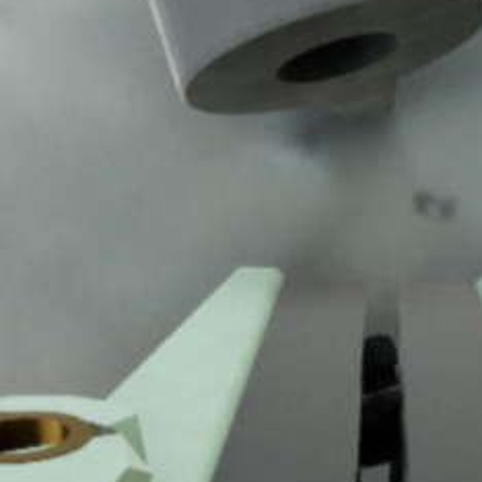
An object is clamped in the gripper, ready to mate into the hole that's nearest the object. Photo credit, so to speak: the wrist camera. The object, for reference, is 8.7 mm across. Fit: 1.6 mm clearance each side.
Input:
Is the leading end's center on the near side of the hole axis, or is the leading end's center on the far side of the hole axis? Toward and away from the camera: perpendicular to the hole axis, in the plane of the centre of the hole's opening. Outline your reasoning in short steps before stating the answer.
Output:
Leading end at [363, 339], hole at [338, 58]
Gap along the axis ≈ 25.2 mm
Pushed straight in, it lands at [280, 69]
Its miss has a component of 6.0 px to the near side
Scale that way ≈ 3.0 px/mm
Offset = 6.0 / 3.0 = 2.0 mm
Final answer: Near side
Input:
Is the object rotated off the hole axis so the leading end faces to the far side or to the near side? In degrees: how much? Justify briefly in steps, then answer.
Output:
If it were straight, the object would be seen about 89° from end-on
It's seen about 87° from end-on
Its back end leans 89 - 87 = 2° to the near side, so its leading end points to the far side
Final answer: 2 degrees to the far side
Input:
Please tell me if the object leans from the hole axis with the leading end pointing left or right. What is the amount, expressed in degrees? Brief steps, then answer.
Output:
Leading end at [363, 339]
10 mm back along its center line: [395, 441]
If it were straight, that would be at [394, 441]
The difference has a component of 1.1 px right
At about 10.66 px/mm, that's 1.1 / 10.66 = 0.1 mm
Its back end leans asin(0.1 / 10) = 1° that way, so its leading end points left
Final answer: 1 degree left
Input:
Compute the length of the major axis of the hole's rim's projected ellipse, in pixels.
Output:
130
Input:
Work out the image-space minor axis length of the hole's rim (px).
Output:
35
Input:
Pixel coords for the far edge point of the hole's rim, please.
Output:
[342, 75]
